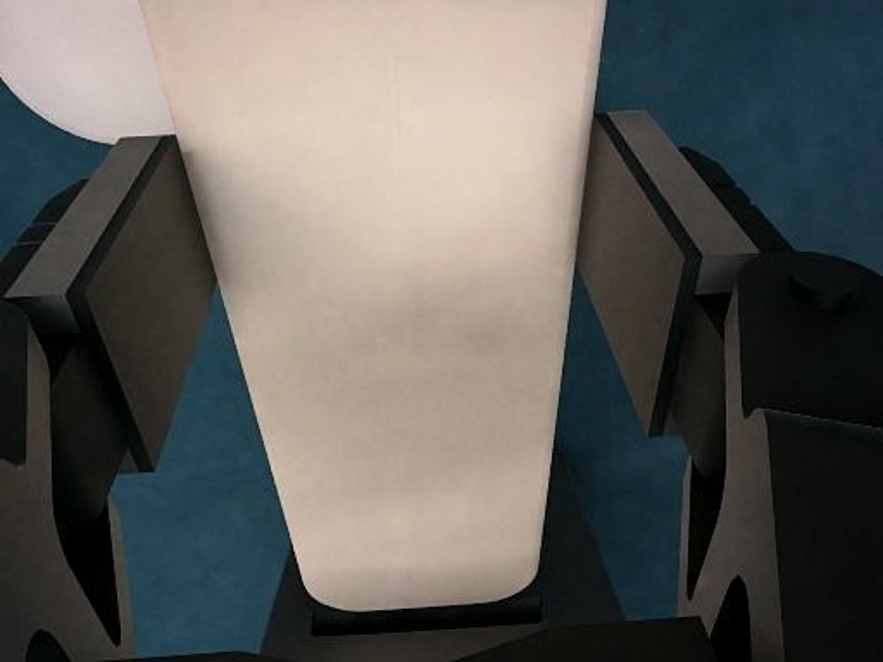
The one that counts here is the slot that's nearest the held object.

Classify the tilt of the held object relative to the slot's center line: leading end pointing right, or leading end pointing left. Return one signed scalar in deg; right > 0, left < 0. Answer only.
0
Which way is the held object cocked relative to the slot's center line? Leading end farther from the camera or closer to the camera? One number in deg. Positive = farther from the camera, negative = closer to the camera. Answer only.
22
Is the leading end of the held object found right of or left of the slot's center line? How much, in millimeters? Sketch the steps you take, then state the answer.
Leading end at [423, 596], slot at [427, 617]
Gap along the axis ≈ 3.2 mm
Pushed straight in, it lands at [424, 608]
Its miss has a component of 2.1 px left
Scale that way ≈ 4.42 px/mm
Offset = 2.1 / 4.42 = 0.5 mm
So: Left, 0.5 mm
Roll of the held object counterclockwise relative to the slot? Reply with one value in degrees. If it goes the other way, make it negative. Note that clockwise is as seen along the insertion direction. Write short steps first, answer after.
Across its leading end, its midline runs from [340, 602] to [505, 590]
Matched to the slot, that would run from [341, 600] to [505, 592]
So it's rolled about 2° counterclockwise
So: 2
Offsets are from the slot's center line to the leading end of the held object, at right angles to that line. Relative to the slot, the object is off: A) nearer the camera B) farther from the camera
B
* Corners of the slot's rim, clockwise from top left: [313, 612], [540, 597], [546, 622], [308, 638]
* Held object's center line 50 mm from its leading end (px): [412, 456]
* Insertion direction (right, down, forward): [0.06, 0.94, 0.32]
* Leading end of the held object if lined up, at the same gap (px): [426, 605]
